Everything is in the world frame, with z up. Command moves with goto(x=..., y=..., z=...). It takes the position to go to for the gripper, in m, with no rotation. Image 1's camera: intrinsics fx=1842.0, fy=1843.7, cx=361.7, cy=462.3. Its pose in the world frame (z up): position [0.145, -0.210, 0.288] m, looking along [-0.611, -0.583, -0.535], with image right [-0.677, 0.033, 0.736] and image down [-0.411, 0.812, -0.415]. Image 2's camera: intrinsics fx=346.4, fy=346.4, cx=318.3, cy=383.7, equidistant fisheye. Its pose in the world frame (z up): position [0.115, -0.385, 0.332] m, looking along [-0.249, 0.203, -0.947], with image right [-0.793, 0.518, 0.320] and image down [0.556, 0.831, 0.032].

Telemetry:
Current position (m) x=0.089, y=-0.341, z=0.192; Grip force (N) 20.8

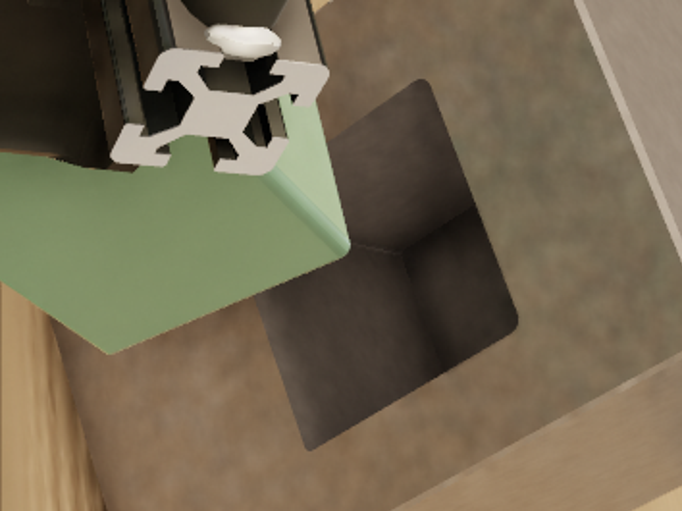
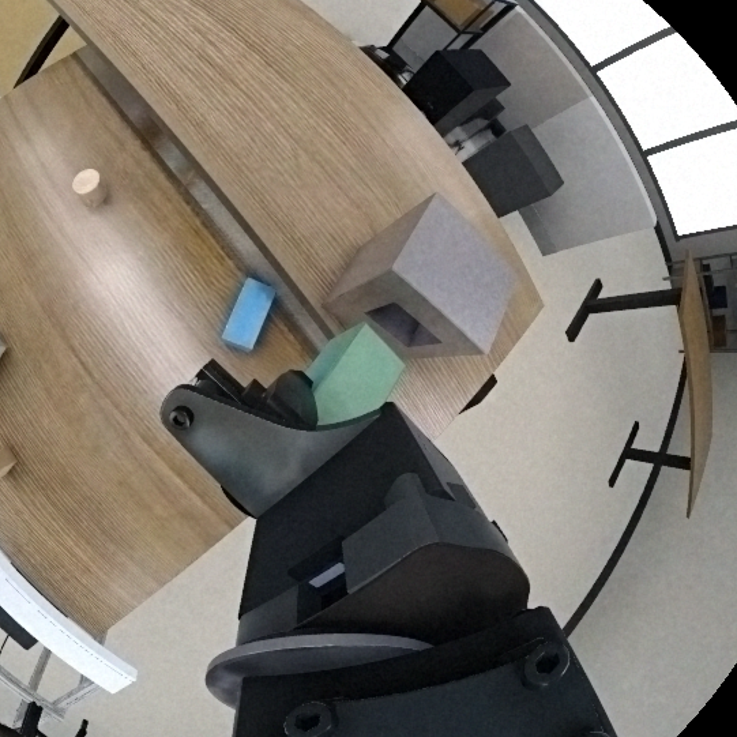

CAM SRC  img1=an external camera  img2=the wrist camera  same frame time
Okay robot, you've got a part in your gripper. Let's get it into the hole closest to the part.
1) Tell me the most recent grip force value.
20.8 N
